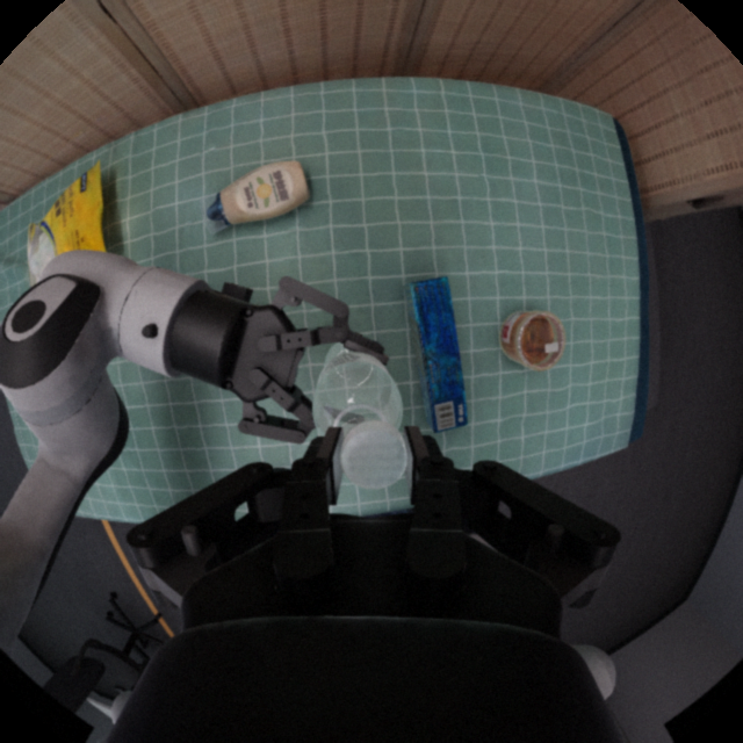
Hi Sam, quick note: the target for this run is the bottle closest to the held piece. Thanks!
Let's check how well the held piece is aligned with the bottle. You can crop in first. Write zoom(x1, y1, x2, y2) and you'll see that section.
zoom(290, 350, 430, 490)
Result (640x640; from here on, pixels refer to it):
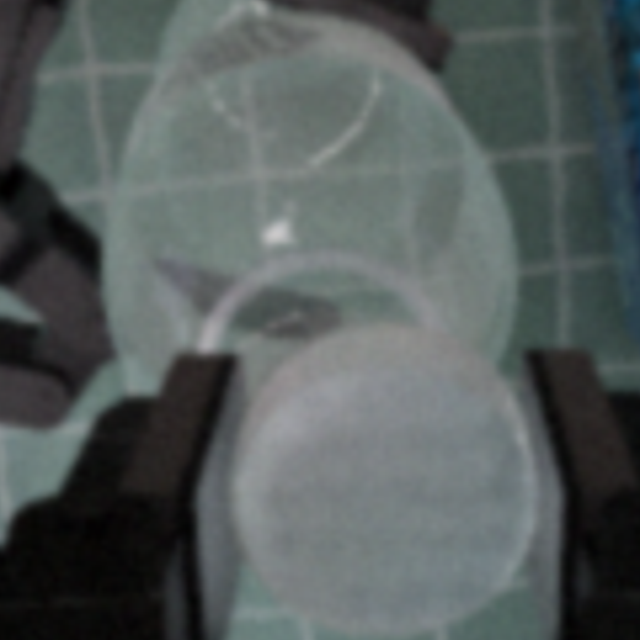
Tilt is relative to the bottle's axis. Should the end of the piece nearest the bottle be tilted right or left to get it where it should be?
left
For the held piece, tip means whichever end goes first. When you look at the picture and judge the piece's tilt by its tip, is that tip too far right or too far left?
The tip is too far right.
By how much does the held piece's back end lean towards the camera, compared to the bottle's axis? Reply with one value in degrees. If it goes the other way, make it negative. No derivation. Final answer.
1
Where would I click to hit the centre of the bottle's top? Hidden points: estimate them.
(330, 416)
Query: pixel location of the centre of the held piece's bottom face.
(382, 454)
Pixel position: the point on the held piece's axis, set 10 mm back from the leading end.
(382, 495)
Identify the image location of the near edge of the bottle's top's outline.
(311, 308)
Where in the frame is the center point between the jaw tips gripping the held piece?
(384, 460)
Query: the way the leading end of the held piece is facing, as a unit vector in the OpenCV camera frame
[0.00, -0.19, 0.98]
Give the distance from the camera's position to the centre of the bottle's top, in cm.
17.1 cm
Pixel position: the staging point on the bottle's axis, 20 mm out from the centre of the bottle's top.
(341, 496)
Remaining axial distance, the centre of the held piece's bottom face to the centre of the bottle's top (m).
0.0110 m
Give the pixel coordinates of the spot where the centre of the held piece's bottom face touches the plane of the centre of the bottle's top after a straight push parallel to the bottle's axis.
(374, 413)
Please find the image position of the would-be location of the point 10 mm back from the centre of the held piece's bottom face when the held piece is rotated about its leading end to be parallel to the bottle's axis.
(391, 496)
